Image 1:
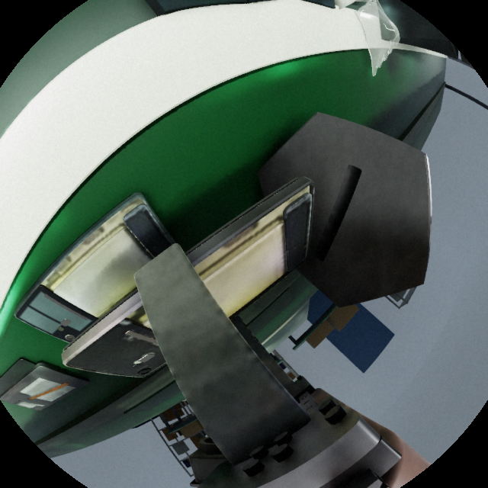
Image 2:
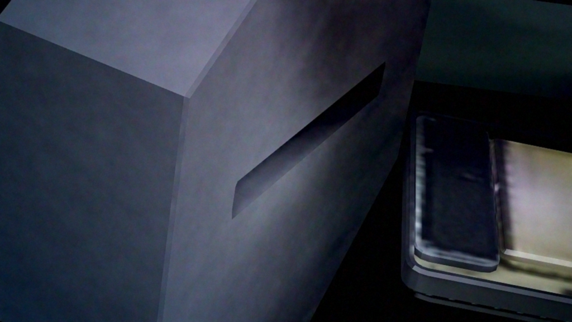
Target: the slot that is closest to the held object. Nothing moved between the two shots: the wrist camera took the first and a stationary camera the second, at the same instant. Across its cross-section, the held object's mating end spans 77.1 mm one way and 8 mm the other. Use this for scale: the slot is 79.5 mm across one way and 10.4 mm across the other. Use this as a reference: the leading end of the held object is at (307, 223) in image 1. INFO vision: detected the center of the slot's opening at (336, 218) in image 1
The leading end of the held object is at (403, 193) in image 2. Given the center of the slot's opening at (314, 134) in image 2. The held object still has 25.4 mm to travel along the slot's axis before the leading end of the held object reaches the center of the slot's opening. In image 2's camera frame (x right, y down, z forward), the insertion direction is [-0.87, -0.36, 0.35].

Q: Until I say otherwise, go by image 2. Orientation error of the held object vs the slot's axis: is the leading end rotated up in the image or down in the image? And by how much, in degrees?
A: Down, 11°
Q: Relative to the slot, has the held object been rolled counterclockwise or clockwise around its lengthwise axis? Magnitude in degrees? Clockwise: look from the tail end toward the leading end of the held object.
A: Clockwise, 1°
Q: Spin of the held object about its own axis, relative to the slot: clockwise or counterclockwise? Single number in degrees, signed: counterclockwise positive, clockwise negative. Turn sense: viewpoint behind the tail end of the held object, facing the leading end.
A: -1
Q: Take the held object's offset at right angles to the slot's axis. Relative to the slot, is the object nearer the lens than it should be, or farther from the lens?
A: Farther
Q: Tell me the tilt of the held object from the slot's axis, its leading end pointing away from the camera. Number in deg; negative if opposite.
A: -22
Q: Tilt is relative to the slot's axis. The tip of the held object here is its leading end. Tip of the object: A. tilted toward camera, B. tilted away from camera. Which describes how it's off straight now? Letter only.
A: A
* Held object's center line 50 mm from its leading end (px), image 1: (246, 271)
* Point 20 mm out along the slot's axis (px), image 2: (386, 163)
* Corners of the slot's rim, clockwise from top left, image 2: (236, 182), (386, 60), (379, 94), (230, 220)
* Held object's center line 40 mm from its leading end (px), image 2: (563, 224)
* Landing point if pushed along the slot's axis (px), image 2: (313, 156)
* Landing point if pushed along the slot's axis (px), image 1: (327, 215)
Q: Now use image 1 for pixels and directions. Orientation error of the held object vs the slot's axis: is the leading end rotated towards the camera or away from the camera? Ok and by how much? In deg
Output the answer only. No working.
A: Towards, 20°
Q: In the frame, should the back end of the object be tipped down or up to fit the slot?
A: up
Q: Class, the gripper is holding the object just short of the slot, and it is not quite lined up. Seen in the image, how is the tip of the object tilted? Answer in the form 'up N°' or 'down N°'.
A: up 13°
